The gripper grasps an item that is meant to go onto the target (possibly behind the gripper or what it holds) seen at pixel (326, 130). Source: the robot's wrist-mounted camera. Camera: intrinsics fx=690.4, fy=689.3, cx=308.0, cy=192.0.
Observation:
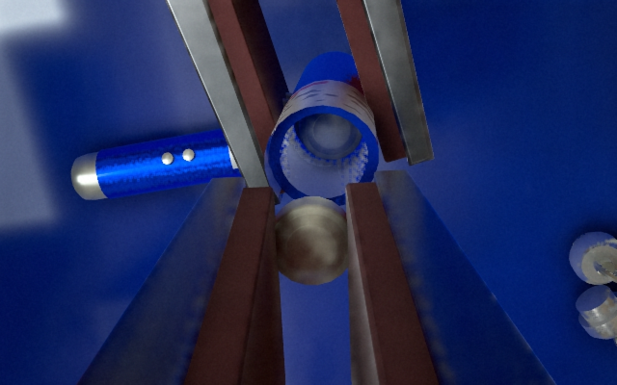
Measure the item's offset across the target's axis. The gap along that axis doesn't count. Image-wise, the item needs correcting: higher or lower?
Higher
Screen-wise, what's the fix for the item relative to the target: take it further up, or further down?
Take it further up on the screen.
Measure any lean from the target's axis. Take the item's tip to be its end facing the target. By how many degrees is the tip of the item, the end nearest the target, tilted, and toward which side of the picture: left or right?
4° to the left
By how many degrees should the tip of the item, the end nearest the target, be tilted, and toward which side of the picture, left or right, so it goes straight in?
4° to the right
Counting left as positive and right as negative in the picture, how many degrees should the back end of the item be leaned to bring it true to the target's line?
4°
